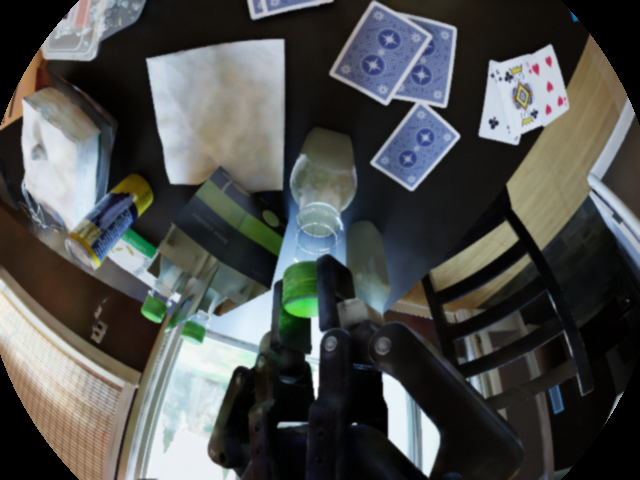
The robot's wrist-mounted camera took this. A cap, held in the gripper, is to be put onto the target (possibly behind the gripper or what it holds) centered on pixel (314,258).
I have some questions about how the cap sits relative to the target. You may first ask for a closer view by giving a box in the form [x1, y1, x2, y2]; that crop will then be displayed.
[250, 200, 360, 310]
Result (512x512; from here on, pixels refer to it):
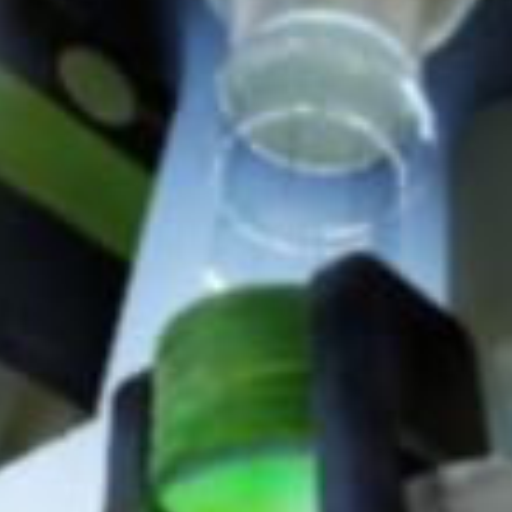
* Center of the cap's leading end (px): x=273, y=354
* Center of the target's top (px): x=299, y=271
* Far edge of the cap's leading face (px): x=264, y=416
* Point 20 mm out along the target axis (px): x=279, y=428
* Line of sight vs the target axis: 46.9 degrees
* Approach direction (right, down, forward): [0.07, -0.67, 0.74]
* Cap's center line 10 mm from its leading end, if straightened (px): x=263, y=429
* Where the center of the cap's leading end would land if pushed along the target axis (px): x=276, y=329
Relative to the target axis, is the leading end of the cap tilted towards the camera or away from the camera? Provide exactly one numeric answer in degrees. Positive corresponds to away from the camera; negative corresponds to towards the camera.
-3.3
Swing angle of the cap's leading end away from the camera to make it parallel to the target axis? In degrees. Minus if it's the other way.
3.3
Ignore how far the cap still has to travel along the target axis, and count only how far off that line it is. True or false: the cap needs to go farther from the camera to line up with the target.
False
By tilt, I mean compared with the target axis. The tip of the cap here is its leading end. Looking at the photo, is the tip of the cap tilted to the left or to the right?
To the left.
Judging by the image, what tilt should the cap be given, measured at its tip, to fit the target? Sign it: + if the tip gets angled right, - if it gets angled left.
8.0°
